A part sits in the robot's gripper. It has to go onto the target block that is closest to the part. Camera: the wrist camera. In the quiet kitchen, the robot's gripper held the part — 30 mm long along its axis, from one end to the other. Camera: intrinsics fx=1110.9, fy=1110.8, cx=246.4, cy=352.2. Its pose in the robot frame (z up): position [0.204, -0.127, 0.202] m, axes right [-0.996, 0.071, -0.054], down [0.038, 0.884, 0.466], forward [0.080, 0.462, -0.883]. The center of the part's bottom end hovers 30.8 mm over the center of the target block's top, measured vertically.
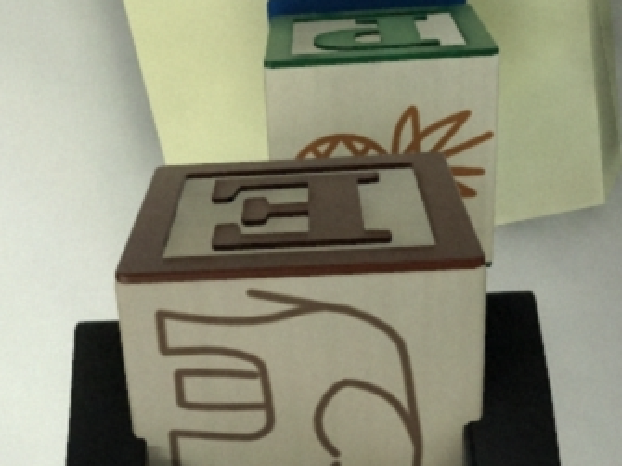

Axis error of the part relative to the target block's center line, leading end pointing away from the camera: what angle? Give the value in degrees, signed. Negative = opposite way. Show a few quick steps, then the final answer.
Leading end at x=304, y=290
20 mm back along its center line: x=305, y=377
If it were straight, that would be at x=303, y=381
The difference has a component of 4.0 px nearer to the camera
At about 9.53 px/mm, that's 4.0 / 9.53 = 0.4 mm
Its back end leans asin(0.4 / 20) = 1° that way, so its leading end points further from the camera
=> 1

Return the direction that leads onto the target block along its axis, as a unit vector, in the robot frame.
[0.00, 0.00, -1.00]

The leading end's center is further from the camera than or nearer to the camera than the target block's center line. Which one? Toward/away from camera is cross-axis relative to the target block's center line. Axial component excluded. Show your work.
Leading end at x=304, y=290, target block at x=382, y=169
Gap along the axis ≈ 30.8 mm
Pushed straight on, it lands at x=306, y=193
Its miss has a component of 17.9 px further from the camera
Scale that way ≈ 7.27 px/mm
Offset = 17.9 / 7.27 = 2.5 mm
=> Further

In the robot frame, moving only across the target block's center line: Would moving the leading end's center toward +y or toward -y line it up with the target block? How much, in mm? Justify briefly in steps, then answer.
Move to the right ≈ 10.1 mm, along [-1.00, -0.04, 0.00]
Move further from the camera ≈ -2.5 mm, along [-0.04, 1.00, 0.00]
y: 10.1 × -0.04 + -2.5 × 1.0 = -2.9 mm
=> -y, 2.9 mm

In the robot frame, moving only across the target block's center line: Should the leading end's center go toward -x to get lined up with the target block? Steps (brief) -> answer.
Move to the right ≈ 10.1 mm, along [-1.00, -0.04, 0.00]
Move further from the camera ≈ -2.5 mm, along [-0.04, 1.00, 0.00]
x: 10.1 × -1.0 + -2.5 × -0.04 = -10.0 mm
=> Yes

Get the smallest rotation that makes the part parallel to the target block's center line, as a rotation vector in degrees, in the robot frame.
[-1, 1, 0]

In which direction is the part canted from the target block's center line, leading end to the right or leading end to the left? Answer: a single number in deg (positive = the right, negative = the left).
-1

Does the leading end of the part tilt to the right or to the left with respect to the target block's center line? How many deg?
Left, 1°

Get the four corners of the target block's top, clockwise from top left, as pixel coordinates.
x=261, y=61, x=502, y=46, x=494, y=269, x=275, y=278

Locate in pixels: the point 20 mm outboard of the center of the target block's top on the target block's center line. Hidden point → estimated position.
x=391, y=225

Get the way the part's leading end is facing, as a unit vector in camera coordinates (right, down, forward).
[0.04, -0.45, 0.89]
